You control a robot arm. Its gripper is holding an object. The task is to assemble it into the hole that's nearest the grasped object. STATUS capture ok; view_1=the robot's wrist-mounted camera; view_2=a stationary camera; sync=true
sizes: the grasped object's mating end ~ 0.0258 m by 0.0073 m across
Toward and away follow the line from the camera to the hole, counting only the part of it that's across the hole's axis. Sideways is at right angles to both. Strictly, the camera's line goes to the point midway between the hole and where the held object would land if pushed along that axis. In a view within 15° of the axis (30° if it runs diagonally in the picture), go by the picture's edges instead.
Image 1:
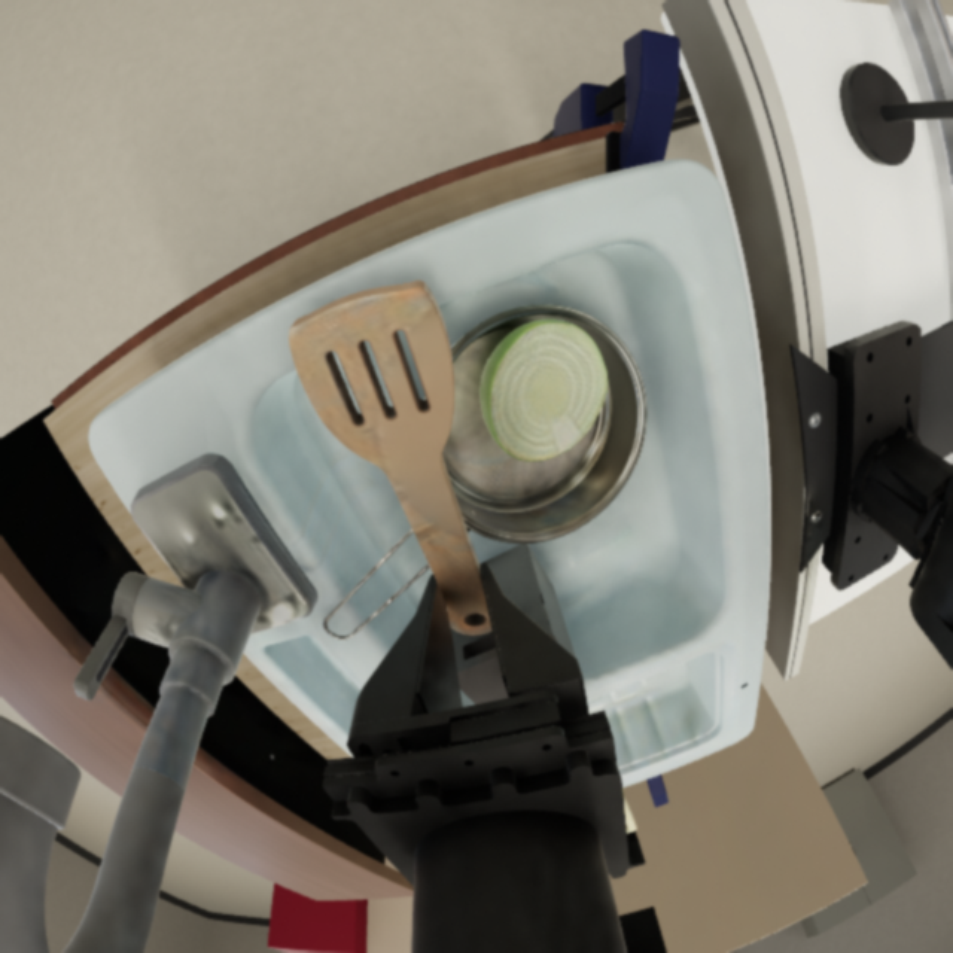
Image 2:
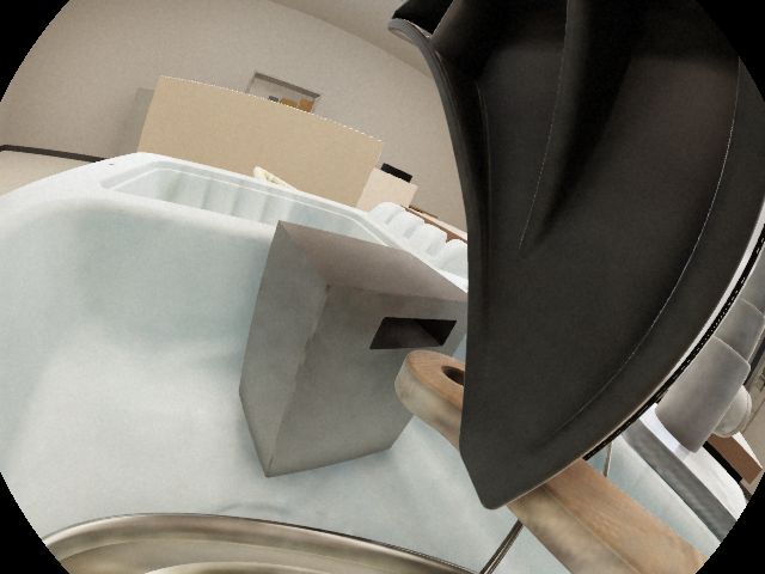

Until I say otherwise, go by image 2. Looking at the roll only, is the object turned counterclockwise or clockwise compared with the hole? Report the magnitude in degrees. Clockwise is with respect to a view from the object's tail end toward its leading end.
clockwise, 4°
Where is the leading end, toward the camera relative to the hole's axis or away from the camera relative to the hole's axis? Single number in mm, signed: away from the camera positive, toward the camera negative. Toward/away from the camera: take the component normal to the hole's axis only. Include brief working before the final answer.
Image 2: leading end at (424, 362), hole at (417, 333)
Image 1: leading end at (481, 628), hole at (489, 642)
Let g be the gap along the axis, d the offset away from image 2's camera, and s the offset to the right in image 2
s ≈ -3.9 mm
In image 2 it looks 6.4 mm out along the axis: 0.84 g + 0.55 d + 0.02 s = 6.4
In image 1 it looks 1.2 mm across the axis (right is positive): -0.6 d - 0.8 s = 1.2
Solving: g = 5.6 mm, d = 3.2 mm
Answer: 3.2
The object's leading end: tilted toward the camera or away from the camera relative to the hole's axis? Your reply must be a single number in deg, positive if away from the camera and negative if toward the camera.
17
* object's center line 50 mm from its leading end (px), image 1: (453, 561)
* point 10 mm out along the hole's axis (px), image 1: (479, 630)
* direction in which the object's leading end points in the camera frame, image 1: [0.22, 0.75, 0.62]
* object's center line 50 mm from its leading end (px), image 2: (578, 508)
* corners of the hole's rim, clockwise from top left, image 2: (383, 316), (457, 320), (442, 346), (368, 349)
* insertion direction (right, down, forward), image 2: [-0.52, -0.49, 0.70]
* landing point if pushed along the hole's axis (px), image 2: (411, 348)
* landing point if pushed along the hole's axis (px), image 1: (487, 635)
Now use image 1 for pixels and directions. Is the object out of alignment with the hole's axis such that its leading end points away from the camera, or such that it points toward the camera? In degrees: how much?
away, 15°
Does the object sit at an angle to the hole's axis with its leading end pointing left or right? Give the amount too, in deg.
left, 9°
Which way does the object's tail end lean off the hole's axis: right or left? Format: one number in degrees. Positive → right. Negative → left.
9
